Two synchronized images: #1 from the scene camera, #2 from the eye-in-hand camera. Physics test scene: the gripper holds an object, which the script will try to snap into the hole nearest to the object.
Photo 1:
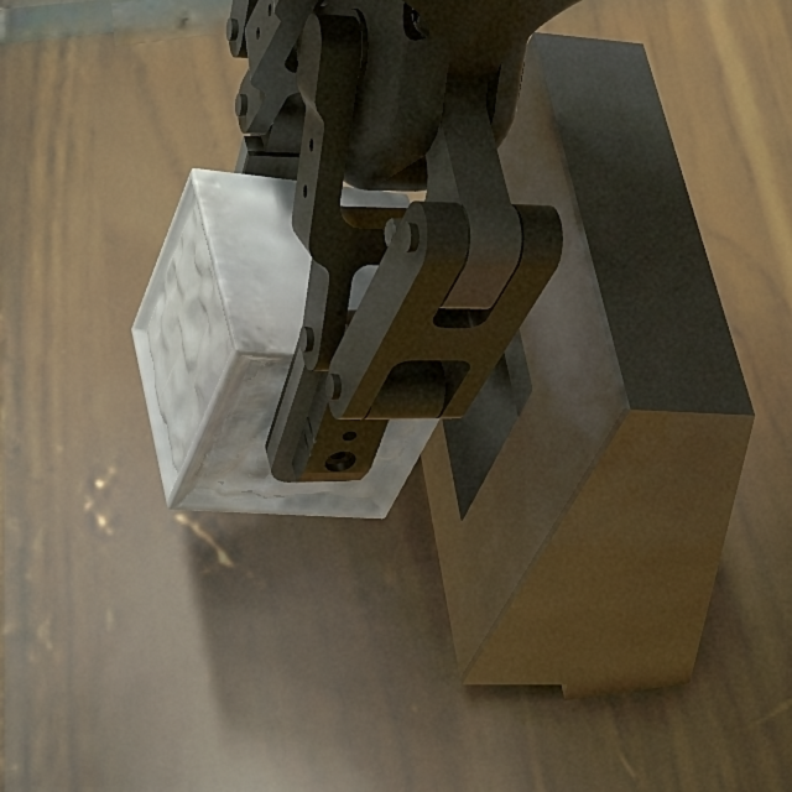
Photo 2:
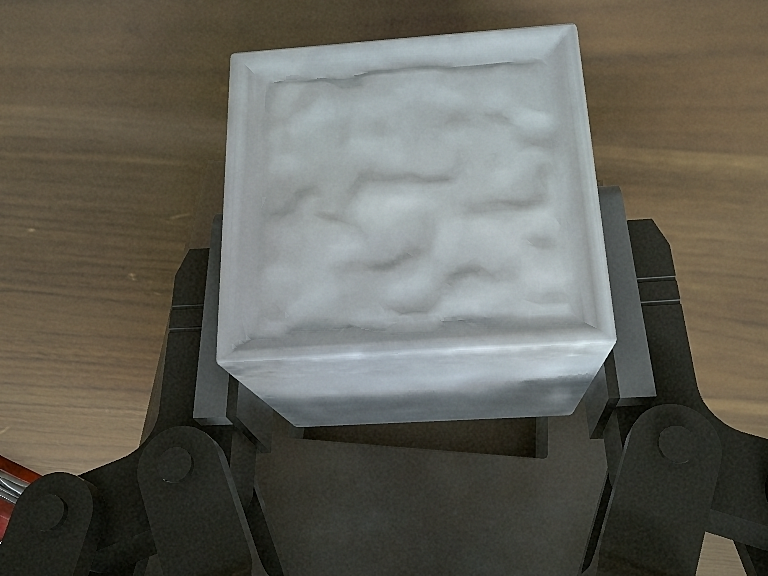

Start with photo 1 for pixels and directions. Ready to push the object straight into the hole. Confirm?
No. Tilt the object's back end 8 deg away from the camera, pivoting on its leading end. Turn it 6 deg clockwise, as seen from its back end. Then push it straight in.
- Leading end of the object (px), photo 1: [398, 356]
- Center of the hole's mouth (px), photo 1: [475, 359]
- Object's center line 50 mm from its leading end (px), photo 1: [187, 338]
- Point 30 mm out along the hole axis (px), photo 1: [348, 353]
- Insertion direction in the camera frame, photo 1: [0.95, 0.04, 0.29]
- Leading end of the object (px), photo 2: [425, 298]
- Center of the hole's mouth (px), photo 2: [424, 334]
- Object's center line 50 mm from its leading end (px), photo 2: [405, 191]
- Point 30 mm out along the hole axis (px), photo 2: [425, 274]
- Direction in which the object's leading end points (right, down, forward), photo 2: [0.11, 0.32, 0.94]
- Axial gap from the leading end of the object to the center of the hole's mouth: 18 mm
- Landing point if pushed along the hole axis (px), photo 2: [425, 333]
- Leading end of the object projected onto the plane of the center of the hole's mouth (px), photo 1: [474, 360]
